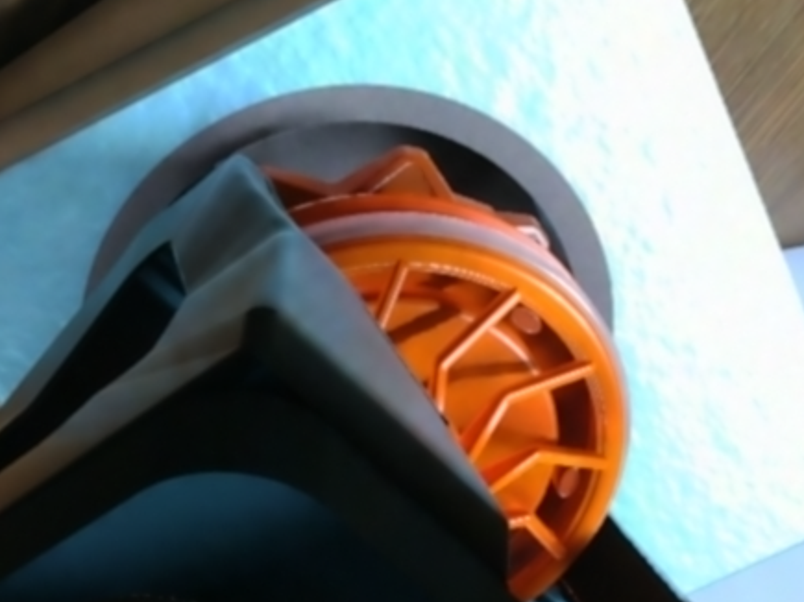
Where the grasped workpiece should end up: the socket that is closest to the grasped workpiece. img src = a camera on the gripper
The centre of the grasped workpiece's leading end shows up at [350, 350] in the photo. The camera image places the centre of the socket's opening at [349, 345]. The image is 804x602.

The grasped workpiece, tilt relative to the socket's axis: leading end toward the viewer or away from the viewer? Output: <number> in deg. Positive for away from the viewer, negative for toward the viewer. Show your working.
If it were straight, the grasped workpiece would be seen about 26° from end-on
It's seen about 31° from end-on
Its back end leans 31 - 26 = 5° away from the viewer, so its leading end points toward the viewer
=> -5
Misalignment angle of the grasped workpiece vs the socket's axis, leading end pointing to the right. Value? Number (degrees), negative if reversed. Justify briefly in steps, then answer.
Leading end at [350, 350]
10 mm back along its center line: [363, 395]
If it were straight, that would be at [360, 390]
The difference has a component of 1.6 px to the right
At about 9.23 px/mm, that's 1.6 / 9.23 = 0.2 mm
Its back end leans asin(0.2 / 10) = 1° that way, so its leading end points to the left
=> -1
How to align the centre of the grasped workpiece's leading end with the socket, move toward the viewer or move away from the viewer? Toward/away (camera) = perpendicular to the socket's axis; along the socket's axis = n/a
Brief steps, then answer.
Leading end at [350, 350], socket at [349, 345]
Gap along the axis ≈ 7.2 mm
Pushed straight in, it lands at [344, 324]
Its miss has a component of 21.4 px toward the viewer
Scale that way ≈ 7.56 px/mm
Offset = 21.4 / 7.56 = 2.8 mm
=> away
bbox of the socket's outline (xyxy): [115, 120, 577, 543]
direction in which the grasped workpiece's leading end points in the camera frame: [-0.12, -0.45, 0.88]
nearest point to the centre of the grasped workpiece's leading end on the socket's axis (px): [356, 371]
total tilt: 4°
